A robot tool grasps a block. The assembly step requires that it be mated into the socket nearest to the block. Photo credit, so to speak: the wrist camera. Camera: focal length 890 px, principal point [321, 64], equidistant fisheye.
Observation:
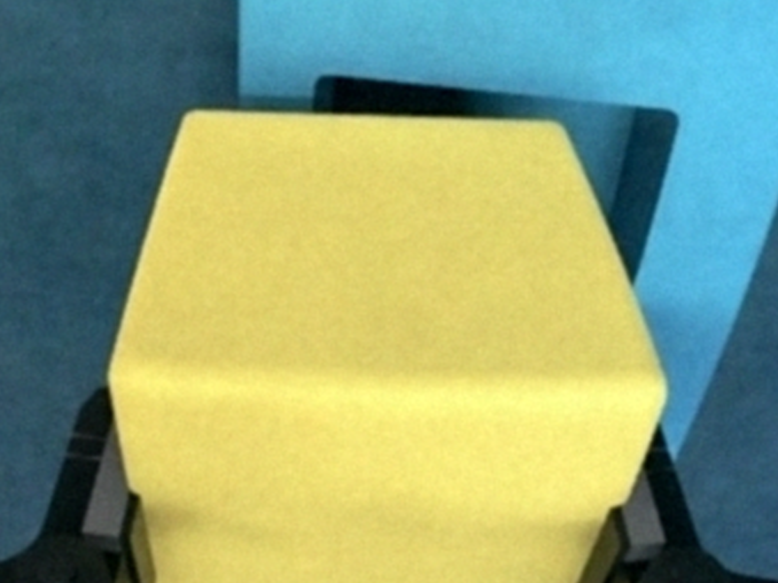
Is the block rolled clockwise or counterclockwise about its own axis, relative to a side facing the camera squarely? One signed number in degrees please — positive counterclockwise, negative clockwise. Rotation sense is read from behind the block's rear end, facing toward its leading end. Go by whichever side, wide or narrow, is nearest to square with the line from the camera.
-3
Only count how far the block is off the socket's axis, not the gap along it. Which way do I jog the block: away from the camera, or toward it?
toward
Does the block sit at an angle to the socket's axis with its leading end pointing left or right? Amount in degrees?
left, 7 deg
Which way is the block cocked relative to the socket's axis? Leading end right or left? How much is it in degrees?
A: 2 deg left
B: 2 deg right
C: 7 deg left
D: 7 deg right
C
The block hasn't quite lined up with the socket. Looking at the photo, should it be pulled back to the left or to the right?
It should be pulled back to the right.
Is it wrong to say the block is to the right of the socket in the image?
Yes
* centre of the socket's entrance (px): [475, 242]
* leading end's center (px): [365, 263]
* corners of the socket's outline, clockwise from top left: [311, 71], [682, 110], [604, 377], [299, 345]
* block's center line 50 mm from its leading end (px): [366, 455]
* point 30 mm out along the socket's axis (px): [473, 339]
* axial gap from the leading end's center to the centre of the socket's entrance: 9.2 mm
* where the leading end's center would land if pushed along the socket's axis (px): [370, 237]
